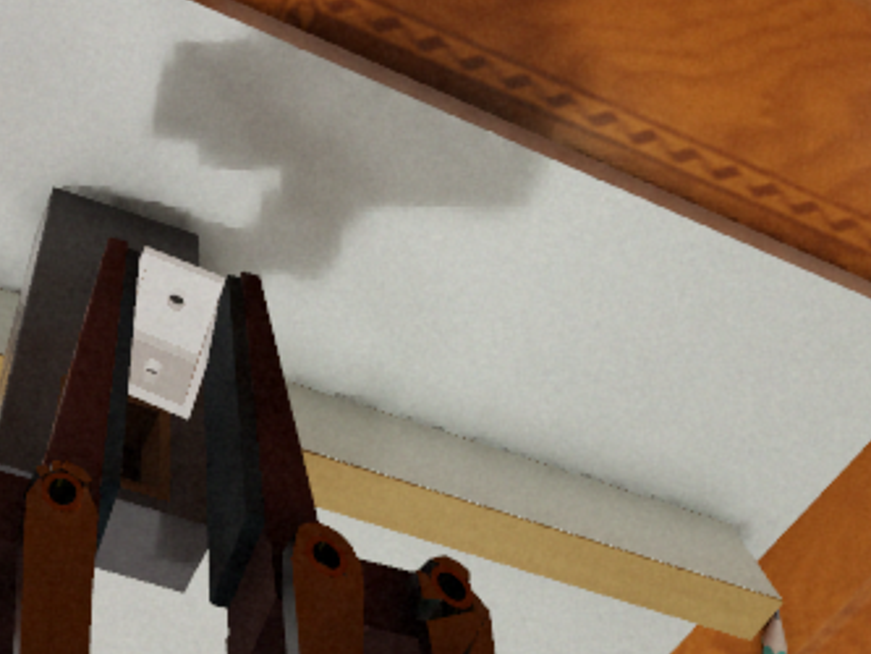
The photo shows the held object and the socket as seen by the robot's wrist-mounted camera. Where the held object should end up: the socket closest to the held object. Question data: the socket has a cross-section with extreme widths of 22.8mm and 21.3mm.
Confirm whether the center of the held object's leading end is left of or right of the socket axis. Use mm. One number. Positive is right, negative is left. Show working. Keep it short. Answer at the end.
Leading end at (152, 369), socket at (113, 433)
Gap along the axis ≈ 20.9 mm
Pushed straight in, it lands at (119, 438)
Its miss has a component of 7.6 px right
Scale that way ≈ 4.46 px/mm
Offset = 7.6 / 4.46 = 1.7 mm
Final answer: +1.7

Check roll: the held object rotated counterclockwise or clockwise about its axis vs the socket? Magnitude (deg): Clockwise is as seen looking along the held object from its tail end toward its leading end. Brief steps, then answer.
Across its leading end, its midline runs from (108, 350) to (197, 388)
Matched to the socket, that would run from (106, 358) to (197, 379)
So it's rolled about 14° clockwise
Final answer: clockwise, 14 degrees

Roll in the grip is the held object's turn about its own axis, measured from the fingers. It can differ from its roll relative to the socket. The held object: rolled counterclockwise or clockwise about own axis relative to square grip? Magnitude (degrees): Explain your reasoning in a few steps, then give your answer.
Across its leading end, its midline runs from (108, 350) to (197, 388)
Square in the fingers, that would run from (106, 357) to (197, 380)
So it's rolled about 12° clockwise
Final answer: clockwise, 12 degrees

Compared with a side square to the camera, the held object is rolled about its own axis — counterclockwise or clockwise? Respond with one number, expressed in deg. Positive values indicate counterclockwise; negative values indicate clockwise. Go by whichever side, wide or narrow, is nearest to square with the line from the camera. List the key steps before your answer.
Across its leading end, its midline runs from (108, 350) to (197, 388)
Square to the camera, that would run from (108, 351) to (197, 387)
So it's rolled about 1° clockwise
Final answer: -1

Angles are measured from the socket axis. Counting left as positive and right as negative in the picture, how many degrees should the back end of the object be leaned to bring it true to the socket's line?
-5°
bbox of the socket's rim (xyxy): [60, 384, 160, 488]
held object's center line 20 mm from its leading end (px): (177, 295)
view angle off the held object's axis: 50 degrees
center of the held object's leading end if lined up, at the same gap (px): (145, 365)
